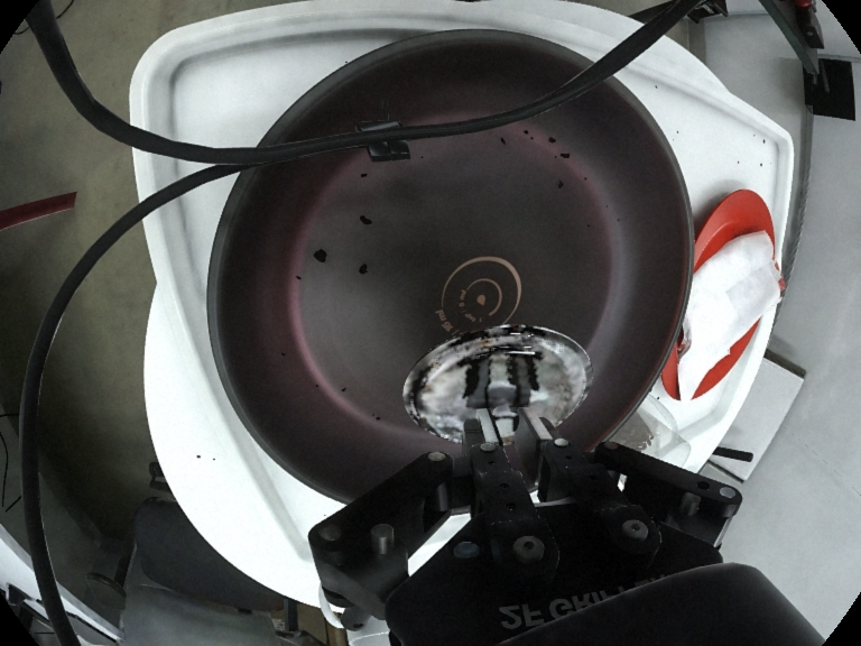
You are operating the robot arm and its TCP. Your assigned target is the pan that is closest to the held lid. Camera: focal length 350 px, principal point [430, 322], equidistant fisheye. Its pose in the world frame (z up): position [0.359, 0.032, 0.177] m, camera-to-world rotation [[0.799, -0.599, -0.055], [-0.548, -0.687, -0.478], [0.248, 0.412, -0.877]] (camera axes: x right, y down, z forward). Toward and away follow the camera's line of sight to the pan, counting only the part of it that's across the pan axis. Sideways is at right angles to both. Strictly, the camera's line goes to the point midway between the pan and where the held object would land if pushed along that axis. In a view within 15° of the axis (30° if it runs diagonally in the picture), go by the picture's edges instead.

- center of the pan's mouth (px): [515, 338]
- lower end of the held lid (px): [499, 396]
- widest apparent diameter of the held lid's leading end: 191 px
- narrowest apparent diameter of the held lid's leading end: 116 px
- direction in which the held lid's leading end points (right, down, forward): [0.01, -0.66, 0.75]
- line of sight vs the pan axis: 39.5 degrees
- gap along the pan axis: 19.6 mm
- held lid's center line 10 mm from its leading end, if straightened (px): [507, 407]
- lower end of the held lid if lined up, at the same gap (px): [533, 356]
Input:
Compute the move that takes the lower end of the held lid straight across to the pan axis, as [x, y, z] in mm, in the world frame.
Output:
[25.1, 7.6, 0.0]
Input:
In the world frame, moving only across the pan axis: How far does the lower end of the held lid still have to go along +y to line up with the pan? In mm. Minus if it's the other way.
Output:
7.6
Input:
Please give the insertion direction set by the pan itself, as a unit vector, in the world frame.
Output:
[0.00, 0.00, -1.00]
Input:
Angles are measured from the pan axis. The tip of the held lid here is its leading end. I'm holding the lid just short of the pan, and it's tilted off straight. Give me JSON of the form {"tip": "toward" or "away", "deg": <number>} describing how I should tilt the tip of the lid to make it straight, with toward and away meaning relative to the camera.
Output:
{"tip": "away", "deg": 3.9}
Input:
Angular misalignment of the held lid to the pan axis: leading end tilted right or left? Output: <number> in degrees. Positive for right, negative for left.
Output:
21.5
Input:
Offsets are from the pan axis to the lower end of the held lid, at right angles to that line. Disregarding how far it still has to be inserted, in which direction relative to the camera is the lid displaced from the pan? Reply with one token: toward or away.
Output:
away
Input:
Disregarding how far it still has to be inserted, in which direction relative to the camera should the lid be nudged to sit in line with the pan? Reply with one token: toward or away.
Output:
toward
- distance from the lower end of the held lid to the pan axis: 26.2 mm
